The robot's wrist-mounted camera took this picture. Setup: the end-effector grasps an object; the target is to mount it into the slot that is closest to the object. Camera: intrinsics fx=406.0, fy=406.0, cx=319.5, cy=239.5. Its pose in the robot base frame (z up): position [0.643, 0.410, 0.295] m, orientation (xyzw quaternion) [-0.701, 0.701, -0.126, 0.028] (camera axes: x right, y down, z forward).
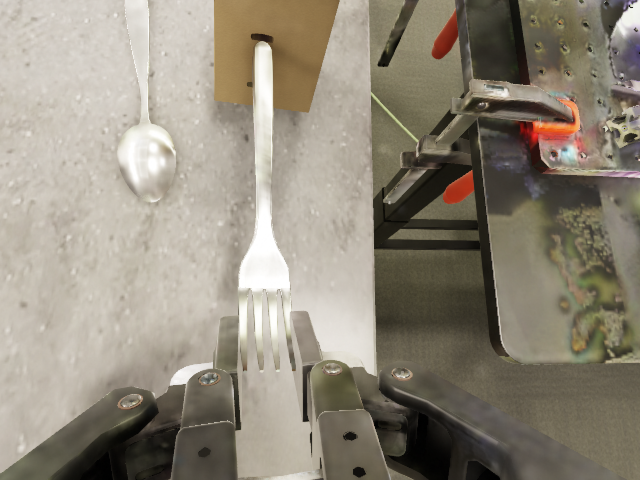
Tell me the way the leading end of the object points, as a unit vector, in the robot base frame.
[0.97, 0.02, -0.26]

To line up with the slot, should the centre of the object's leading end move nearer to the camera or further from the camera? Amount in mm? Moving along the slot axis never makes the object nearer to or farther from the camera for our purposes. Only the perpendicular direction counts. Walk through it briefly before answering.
Leading end at [262, 42], slot at [262, 37]
Gap along the axis ≈ 2.4 mm
Pushed straight in, it lands at [262, 40]
Its miss has a component of 2.4 px further from the camera
Scale that way ≈ 1.55 px/mm
Offset = 2.4 / 1.55 = 1.5 mm
=> 1.5 mm nearer

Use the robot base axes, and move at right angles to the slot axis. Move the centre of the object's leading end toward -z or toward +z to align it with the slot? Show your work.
Move to the right ≈ -0.2 mm, along [0.00, -1.00, -0.01]
Move further from the camera ≈ -1.5 mm, along [-0.25, 0.02, -0.97]
z: -0.2 × -0.01 + -1.5 × -0.97 = 1.5 mm
=> +z

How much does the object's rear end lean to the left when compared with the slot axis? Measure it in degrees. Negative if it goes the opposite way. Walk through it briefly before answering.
Leading end at [262, 42]
50 mm back along its center line: [263, 107]
If it were straight, that would be at [261, 107]
The difference has a component of 2.1 px to the right
At about 1.96 px/mm, that's 2.1 / 1.96 = 1.1 mm
Its rear end leans asin(1.1 / 50) = 1° that way, so its leading end points to the left
=> -1

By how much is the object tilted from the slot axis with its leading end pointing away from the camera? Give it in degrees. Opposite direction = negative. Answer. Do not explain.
1

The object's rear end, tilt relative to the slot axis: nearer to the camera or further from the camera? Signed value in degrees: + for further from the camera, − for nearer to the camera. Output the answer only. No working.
-1

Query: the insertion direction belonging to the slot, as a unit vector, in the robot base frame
[0.97, 0.00, -0.25]

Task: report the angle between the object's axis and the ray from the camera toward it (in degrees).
37

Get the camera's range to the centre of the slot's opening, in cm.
26.1 cm

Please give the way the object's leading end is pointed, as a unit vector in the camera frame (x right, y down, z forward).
[-0.07, -0.89, 0.46]

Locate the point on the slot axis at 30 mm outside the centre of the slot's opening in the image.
[261, 74]

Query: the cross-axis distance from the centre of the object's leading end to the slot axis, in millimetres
1.5
